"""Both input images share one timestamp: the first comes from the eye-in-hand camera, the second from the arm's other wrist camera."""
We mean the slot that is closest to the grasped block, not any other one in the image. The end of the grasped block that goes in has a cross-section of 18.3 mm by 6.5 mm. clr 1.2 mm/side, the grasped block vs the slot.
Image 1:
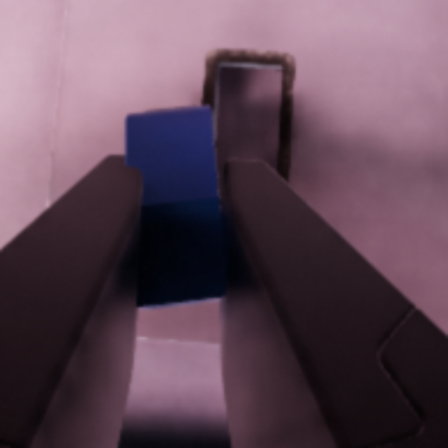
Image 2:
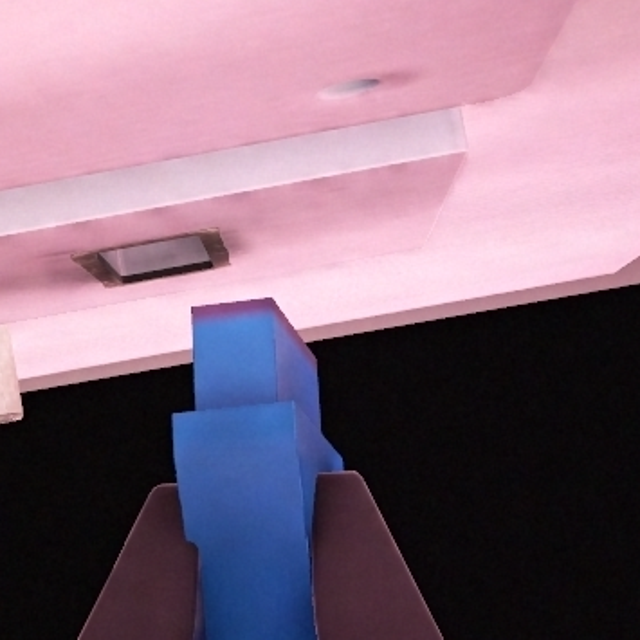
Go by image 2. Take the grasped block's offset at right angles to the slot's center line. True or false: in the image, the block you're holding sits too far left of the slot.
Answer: False
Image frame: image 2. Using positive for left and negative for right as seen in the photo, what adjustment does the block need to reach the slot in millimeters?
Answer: +7 mm
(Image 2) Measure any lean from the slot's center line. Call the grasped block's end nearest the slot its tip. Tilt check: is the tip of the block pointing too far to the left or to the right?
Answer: right
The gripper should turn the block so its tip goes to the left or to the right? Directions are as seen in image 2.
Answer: So the tip goes to the left.
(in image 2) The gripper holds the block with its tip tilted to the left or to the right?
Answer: The tip is tilted to the right.
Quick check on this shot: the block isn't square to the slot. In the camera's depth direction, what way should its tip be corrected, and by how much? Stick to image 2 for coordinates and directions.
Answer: Toward the camera, 12°
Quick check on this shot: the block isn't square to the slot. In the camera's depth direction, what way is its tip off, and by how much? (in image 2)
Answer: Away from the camera, 12°
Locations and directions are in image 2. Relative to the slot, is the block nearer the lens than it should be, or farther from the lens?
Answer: Nearer
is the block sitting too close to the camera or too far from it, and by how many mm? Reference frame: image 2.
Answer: too close to the camera, 6 mm
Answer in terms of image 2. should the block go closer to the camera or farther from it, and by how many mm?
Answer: farther from the camera, 6 mm
